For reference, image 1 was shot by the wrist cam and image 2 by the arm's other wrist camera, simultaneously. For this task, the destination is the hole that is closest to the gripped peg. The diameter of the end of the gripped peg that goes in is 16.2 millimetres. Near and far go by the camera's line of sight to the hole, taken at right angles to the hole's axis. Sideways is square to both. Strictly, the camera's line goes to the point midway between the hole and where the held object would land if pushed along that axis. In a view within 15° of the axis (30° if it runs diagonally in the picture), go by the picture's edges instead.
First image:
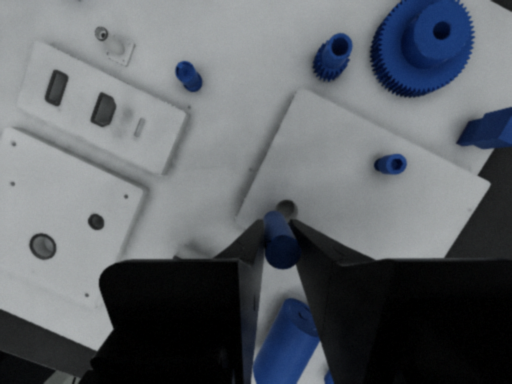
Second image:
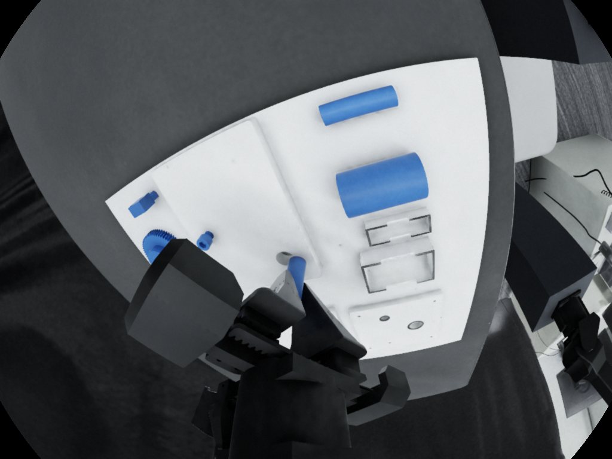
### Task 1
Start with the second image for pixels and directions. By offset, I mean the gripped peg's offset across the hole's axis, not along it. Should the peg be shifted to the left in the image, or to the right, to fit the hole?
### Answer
It should be shifted to the left.
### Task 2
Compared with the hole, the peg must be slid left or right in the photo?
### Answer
Left
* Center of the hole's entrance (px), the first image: (286, 211)
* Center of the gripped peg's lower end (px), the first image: (273, 221)
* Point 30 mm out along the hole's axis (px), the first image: (294, 223)
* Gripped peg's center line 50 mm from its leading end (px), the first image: (284, 252)
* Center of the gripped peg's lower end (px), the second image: (297, 262)
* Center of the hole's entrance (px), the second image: (285, 258)
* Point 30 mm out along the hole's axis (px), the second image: (279, 284)
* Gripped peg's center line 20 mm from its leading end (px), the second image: (294, 278)
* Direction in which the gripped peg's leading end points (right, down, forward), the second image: [0.11, -0.58, 0.81]
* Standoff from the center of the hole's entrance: 0.19 cm
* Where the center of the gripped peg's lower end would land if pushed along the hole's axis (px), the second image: (297, 261)
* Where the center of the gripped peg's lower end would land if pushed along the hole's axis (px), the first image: (273, 220)
